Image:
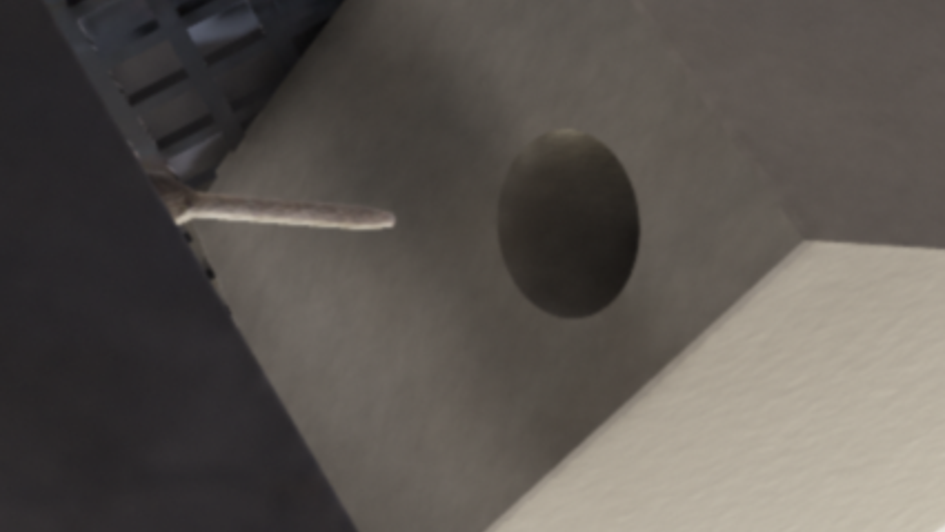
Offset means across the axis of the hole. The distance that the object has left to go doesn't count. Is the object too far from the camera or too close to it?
Too close to the camera, by 4.7 mm.
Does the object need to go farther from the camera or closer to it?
Farther from the camera, by 4.7 mm.
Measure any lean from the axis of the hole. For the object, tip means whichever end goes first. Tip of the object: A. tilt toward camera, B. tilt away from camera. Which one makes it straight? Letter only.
A
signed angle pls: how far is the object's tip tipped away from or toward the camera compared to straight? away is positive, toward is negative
+6°
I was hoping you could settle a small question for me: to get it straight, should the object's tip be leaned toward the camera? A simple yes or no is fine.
Yes
